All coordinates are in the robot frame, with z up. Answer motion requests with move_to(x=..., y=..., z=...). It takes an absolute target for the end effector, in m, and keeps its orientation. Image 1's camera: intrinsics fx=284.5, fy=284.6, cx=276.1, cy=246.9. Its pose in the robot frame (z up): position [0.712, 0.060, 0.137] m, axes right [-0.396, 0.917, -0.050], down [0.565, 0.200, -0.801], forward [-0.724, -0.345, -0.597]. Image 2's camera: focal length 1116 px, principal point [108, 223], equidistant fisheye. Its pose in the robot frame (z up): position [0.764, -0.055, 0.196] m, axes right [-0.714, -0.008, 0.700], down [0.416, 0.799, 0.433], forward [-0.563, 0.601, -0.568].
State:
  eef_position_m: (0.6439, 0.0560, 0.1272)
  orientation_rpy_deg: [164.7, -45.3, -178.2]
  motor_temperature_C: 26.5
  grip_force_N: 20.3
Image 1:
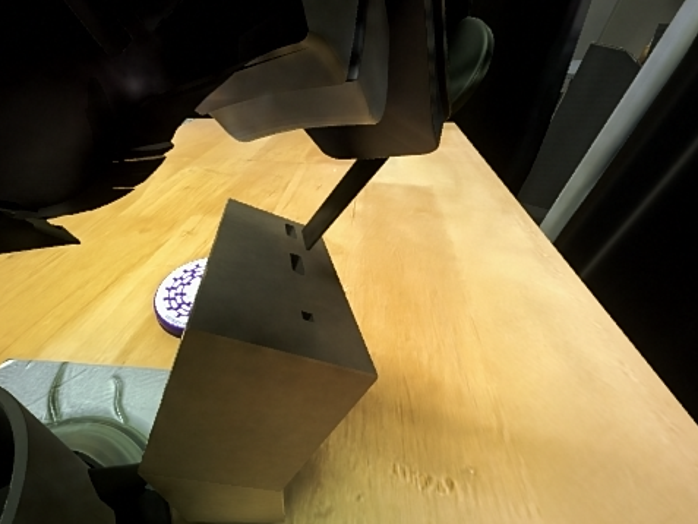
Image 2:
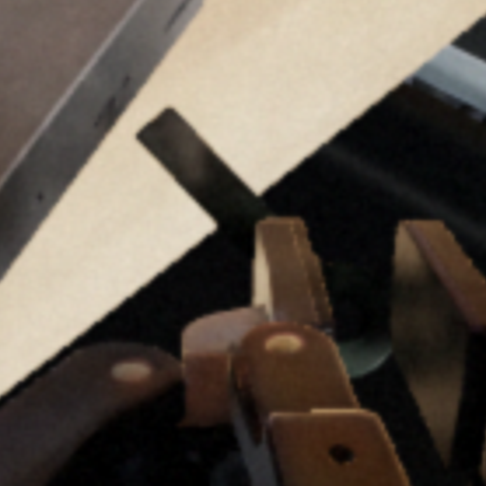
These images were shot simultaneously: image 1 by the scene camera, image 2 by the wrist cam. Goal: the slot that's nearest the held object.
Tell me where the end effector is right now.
(0.6439, 0.0560, 0.1272)

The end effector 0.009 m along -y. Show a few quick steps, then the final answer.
Now at (0.6439, 0.0560, 0.1272)
Move by (0.0000, -0.0090, 0.0000)
x: 0.6439 + 0.0000 = 0.6439
y: 0.0560 - 0.0090 = 0.0470
z: 0.1272 + 0.0000 = 0.1272
Answer: move_to(x=0.6439, y=0.0470, z=0.1272)

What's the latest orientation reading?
[164.7, -45.3, -178.2]

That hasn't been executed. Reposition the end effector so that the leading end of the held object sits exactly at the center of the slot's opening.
move_to(x=0.6456, y=0.0546, z=0.1202)
